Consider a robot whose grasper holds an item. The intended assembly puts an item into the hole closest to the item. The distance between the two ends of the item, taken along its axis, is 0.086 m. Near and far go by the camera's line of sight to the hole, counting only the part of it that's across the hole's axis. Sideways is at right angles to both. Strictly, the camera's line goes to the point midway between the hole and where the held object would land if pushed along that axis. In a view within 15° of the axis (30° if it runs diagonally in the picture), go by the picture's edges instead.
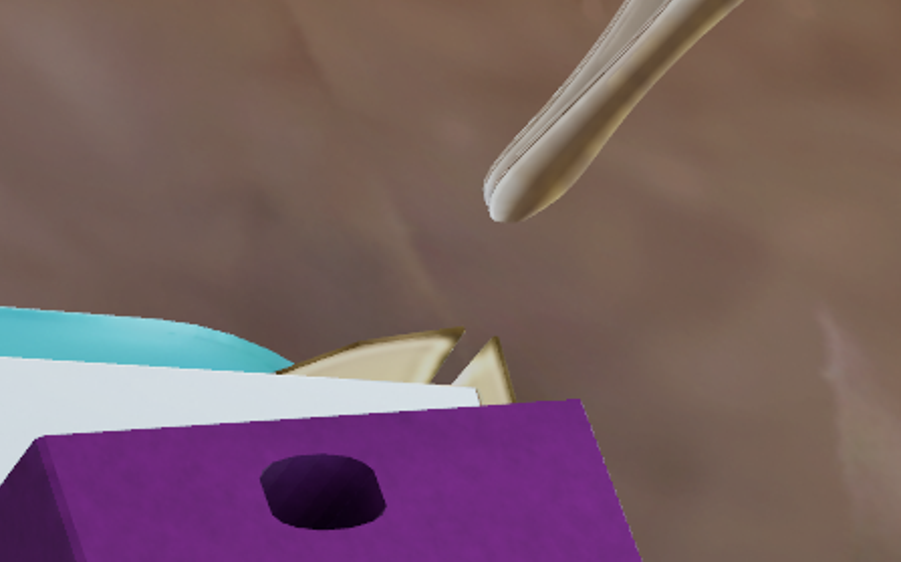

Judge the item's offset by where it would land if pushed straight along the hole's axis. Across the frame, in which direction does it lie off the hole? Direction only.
left
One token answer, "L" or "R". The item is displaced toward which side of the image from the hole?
L
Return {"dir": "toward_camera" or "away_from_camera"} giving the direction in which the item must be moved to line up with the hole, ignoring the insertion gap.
{"dir": "away_from_camera"}
